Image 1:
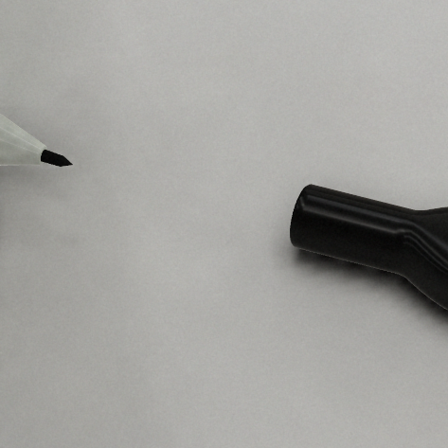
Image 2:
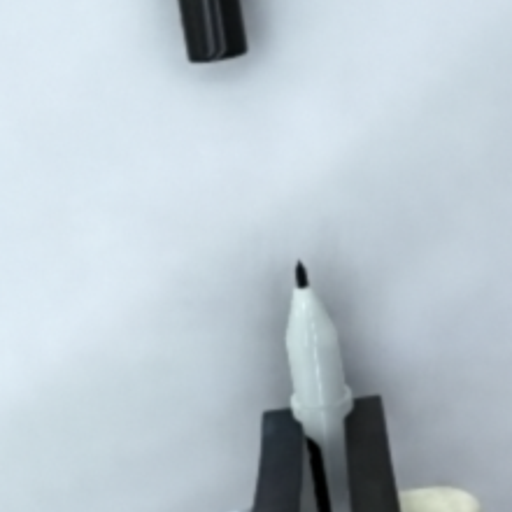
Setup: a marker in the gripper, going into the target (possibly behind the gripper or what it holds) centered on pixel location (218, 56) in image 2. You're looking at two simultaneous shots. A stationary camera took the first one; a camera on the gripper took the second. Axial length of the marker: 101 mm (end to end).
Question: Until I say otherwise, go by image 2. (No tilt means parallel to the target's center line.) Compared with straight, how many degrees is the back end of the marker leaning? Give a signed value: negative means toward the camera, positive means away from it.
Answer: -5°
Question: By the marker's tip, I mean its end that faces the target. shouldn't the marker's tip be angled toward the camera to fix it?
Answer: yes
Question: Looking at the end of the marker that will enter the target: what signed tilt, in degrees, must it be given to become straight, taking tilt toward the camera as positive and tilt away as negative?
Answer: 5°
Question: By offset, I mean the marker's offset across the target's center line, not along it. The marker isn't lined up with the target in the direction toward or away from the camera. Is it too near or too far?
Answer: Too near
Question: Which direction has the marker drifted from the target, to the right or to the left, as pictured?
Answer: It has drifted to the right.
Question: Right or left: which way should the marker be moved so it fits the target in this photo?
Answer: left
